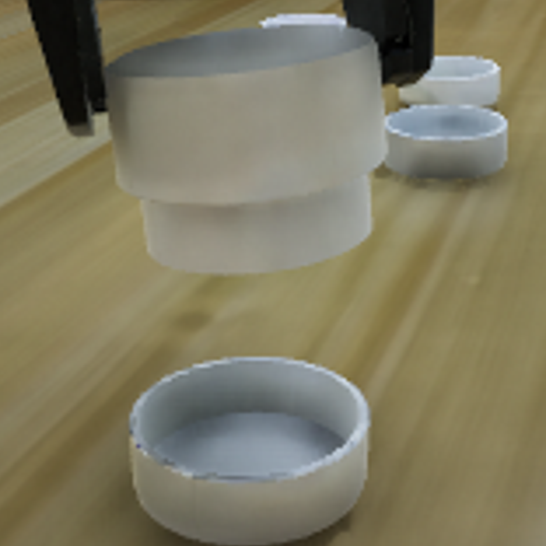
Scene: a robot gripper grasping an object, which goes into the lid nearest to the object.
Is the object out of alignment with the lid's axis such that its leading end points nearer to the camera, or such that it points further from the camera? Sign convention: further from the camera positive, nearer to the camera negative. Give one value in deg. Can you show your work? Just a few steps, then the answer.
Leading end at (259, 233)
20 mm back along its center line: (242, 78)
If it were straight, that would be at (251, 79)
The difference has a component of 2.1 px further from the camera
At about 1.89 px/mm, that's 2.1 / 1.89 = 1.1 mm
Its upper end leans asin(1.1 / 20) = 3° that way, so its leading end points nearer to the camera
So: -3
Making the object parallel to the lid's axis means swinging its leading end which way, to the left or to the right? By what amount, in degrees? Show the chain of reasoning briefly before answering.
Leading end at (259, 233)
20 mm back along its center line: (242, 78)
If it were straight, that would be at (251, 79)
The difference has a component of 9.5 px to the left
At about 8.15 px/mm, that's 9.5 / 8.15 = 1.2 mm
Its upper end leans asin(1.2 / 20) = 3° that way, so its leading end points to the right
So: left, 3 degrees
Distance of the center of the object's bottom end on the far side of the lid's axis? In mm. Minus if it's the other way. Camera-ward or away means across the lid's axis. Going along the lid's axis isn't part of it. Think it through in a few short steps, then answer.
Leading end at (259, 233), lid at (248, 413)
Gap along the axis ≈ 27.6 mm
Pushed straight in, it lands at (264, 419)
Its miss has a component of 6.6 px nearer to the camera
Scale that way ≈ 3.74 px/mm
Offset = 6.6 / 3.74 = 1.8 mm
So: -1.8
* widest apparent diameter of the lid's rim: 222 px
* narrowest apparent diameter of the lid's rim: 115 px
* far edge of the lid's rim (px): (248, 360)
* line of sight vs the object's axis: 72 degrees
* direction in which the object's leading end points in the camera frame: [0.15, 0.96, 0.22]
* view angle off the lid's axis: 59 degrees
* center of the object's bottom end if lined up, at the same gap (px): (242, 229)
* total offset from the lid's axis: 2.8 mm
